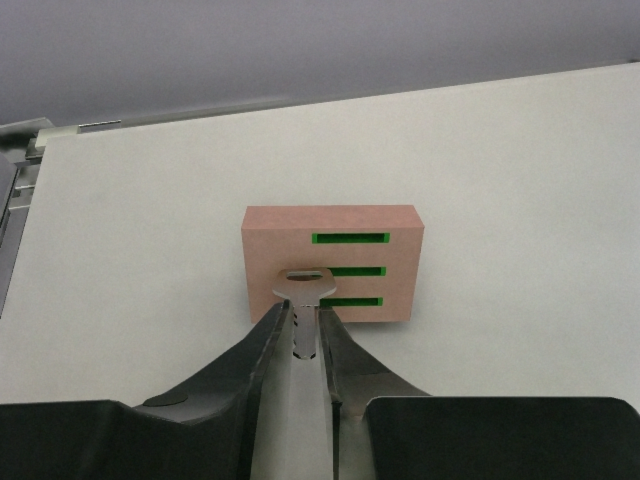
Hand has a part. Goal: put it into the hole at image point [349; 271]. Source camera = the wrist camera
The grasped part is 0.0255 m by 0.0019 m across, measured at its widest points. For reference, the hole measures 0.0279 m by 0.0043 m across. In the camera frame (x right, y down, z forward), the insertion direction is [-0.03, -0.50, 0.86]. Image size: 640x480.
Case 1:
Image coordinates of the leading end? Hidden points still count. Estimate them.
[304, 269]
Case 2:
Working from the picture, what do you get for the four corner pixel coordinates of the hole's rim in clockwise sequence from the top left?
[316, 268], [381, 267], [380, 275], [316, 276]
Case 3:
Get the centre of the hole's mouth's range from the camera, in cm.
17.3 cm
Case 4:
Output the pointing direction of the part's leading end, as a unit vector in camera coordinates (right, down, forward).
[-0.03, -0.48, 0.88]
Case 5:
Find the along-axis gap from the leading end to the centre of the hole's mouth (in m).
0.003 m
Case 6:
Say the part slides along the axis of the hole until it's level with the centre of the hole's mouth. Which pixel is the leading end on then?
[304, 265]
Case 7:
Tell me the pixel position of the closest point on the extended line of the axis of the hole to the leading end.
[349, 275]
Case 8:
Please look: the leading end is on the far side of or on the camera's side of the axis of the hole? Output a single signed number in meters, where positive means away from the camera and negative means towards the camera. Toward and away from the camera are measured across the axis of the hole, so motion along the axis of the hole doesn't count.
-0.005
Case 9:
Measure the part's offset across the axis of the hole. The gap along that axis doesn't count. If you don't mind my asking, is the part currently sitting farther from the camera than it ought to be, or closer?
closer
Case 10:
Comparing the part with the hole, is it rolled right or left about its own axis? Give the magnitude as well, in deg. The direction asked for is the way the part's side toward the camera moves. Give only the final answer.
left, 1.3°
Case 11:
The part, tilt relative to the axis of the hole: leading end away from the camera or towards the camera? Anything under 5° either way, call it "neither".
neither
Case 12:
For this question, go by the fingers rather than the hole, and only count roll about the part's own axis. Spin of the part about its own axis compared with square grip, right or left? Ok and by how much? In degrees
right, 0.8°
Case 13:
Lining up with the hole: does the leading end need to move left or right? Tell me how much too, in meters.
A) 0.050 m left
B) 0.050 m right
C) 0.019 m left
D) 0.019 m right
D
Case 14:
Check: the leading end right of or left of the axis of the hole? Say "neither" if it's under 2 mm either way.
left
